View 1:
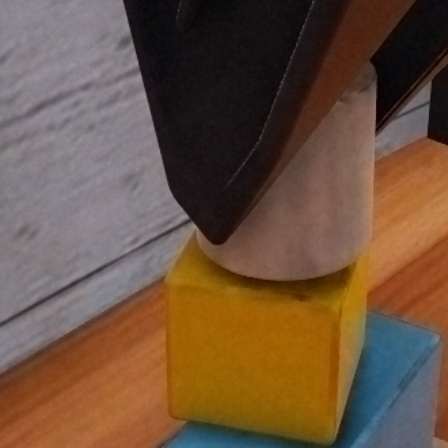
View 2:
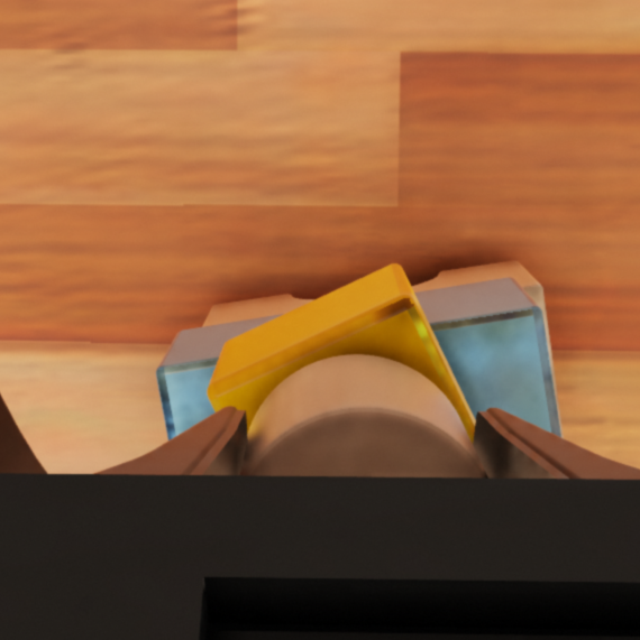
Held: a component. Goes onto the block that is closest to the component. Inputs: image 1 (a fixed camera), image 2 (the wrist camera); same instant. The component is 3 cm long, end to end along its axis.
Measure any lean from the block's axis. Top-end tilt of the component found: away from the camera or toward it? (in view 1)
The top end is tilted 2° away from the camera.
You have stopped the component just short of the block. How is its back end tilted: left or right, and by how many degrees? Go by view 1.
Left, 2°
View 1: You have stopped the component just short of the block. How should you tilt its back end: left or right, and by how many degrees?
Right, 2°
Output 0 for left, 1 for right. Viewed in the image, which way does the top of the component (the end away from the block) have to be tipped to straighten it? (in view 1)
1
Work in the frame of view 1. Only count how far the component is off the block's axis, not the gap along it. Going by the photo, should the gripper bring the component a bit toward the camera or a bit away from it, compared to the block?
A bit away from the camera, 1.3 mm.
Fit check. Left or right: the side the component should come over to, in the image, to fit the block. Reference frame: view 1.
Left
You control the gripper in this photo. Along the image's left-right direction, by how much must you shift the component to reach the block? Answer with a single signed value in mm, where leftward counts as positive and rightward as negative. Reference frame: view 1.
+2.0 mm
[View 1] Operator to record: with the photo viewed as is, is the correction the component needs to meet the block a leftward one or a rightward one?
Leftward
